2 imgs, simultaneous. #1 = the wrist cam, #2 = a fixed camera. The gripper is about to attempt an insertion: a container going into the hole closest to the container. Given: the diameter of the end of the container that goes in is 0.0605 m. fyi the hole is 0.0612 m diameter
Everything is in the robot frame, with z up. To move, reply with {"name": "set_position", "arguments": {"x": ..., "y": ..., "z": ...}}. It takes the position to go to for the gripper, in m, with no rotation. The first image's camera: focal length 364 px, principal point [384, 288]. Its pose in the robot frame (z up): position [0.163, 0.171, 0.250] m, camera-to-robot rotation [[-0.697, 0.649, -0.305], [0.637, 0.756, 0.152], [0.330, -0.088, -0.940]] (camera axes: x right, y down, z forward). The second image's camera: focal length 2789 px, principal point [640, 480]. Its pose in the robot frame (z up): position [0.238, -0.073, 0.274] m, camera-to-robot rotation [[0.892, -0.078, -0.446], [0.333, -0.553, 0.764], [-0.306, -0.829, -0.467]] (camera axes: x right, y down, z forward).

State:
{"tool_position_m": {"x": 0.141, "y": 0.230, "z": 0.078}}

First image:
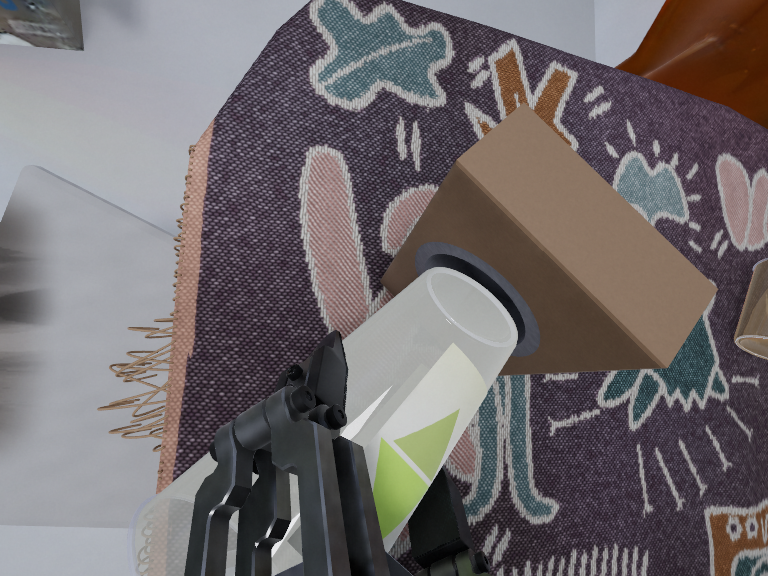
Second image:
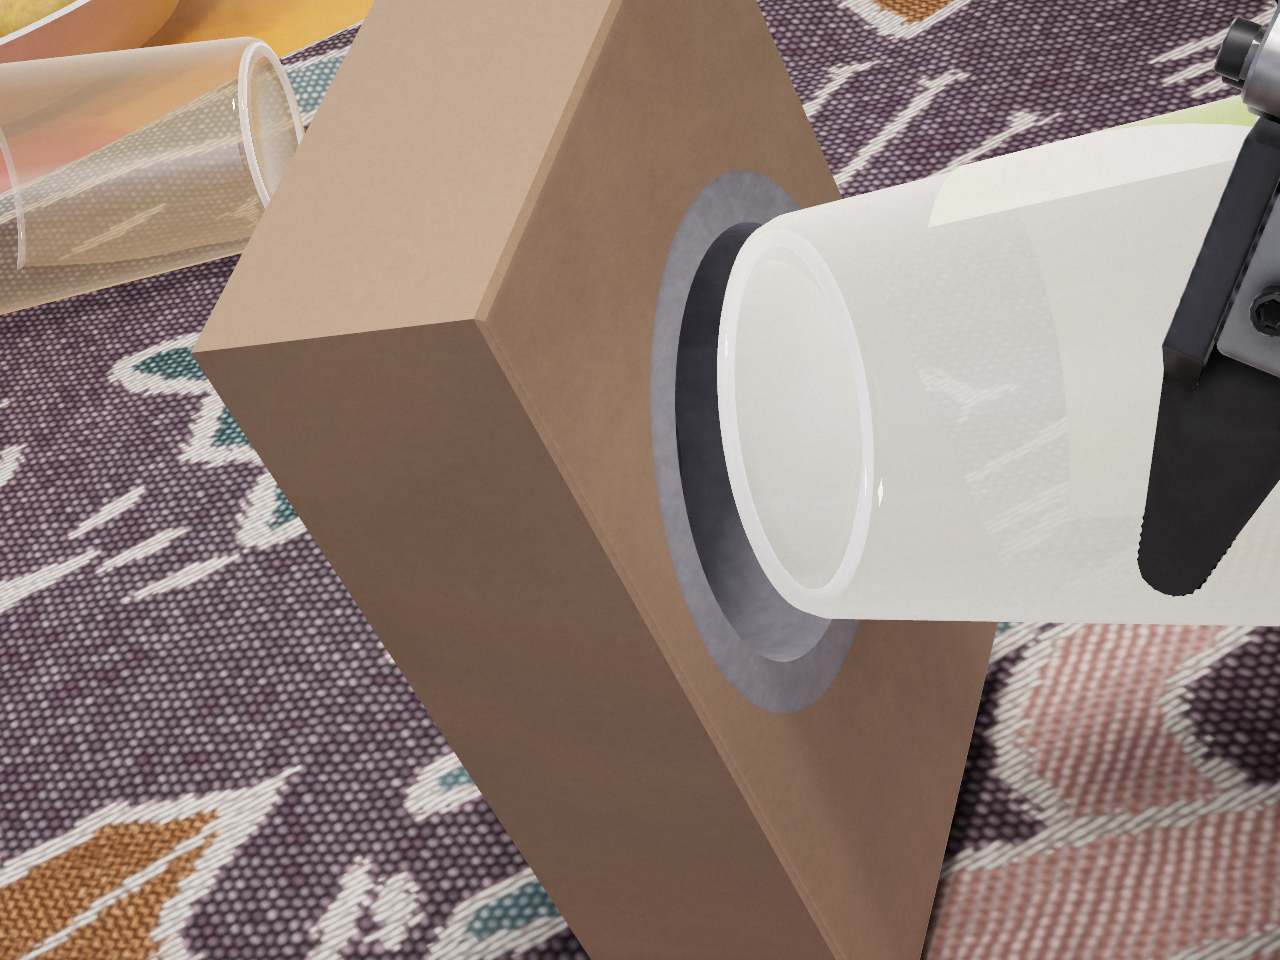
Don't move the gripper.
{"name": "set_position", "arguments": {"x": 0.141, "y": 0.230, "z": 0.078}}
